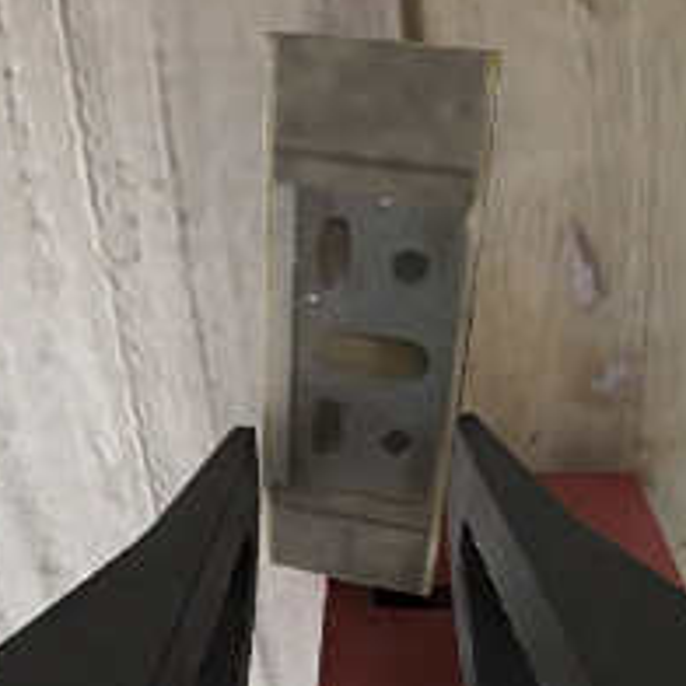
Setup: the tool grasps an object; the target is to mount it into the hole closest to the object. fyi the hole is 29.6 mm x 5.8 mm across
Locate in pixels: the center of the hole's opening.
[467, 597]
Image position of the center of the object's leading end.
[347, 574]
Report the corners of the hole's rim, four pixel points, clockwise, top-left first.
[373, 582], [556, 585], [562, 610], [373, 607]
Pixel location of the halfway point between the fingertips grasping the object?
[352, 453]
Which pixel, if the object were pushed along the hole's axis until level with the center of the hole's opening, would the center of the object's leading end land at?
[346, 580]
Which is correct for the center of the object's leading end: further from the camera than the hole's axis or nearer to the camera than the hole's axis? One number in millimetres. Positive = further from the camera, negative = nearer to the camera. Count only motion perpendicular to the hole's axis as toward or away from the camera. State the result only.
+1
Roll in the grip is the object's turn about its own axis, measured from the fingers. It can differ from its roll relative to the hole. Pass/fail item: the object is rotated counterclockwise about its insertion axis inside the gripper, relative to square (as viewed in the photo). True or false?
False
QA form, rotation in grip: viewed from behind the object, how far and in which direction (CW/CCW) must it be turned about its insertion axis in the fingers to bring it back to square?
14° CCW
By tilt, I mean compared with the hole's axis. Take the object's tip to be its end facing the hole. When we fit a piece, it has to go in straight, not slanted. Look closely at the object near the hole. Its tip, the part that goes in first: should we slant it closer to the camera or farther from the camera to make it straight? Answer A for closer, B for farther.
A
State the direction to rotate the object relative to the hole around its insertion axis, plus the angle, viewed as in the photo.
counterclockwise, 11°
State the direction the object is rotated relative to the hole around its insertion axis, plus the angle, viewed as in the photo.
clockwise, 11°
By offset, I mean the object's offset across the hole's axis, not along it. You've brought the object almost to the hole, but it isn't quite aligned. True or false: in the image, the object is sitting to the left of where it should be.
True
